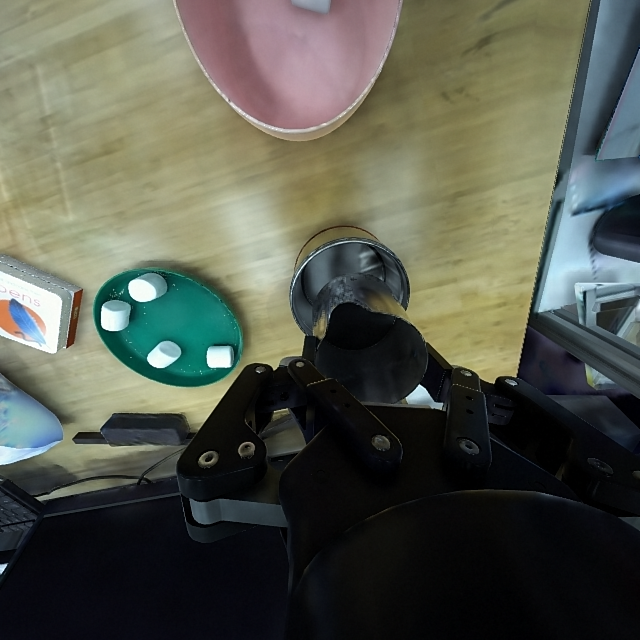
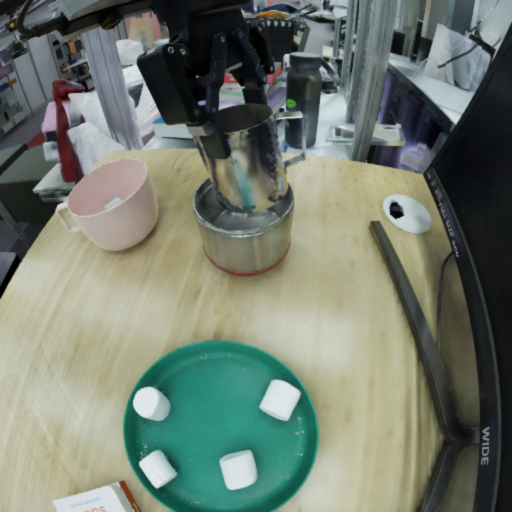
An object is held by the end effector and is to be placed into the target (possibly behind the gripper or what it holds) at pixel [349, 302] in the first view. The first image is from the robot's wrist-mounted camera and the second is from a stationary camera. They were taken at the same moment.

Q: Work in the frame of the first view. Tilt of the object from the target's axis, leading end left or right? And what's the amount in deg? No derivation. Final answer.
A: 0 deg
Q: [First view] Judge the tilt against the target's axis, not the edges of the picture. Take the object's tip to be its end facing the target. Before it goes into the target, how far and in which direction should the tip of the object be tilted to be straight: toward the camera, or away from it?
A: 8° toward the camera
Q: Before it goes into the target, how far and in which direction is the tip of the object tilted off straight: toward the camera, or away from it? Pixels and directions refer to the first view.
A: 8° away from the camera
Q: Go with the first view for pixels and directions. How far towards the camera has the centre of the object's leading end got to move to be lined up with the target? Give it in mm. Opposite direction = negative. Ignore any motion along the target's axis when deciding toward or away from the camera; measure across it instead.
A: 10.0
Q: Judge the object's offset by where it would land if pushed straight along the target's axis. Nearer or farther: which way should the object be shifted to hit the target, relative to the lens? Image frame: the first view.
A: Nearer
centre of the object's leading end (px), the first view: [354, 314]
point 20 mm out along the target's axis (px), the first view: [353, 312]
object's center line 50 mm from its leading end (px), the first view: [362, 338]
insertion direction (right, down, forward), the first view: [-0.02, -0.50, 0.87]
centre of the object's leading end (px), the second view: [251, 188]
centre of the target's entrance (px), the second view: [242, 194]
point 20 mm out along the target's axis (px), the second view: [241, 179]
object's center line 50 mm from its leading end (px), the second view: [242, 149]
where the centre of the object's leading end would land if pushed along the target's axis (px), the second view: [251, 194]
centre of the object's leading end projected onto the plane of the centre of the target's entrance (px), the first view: [353, 310]
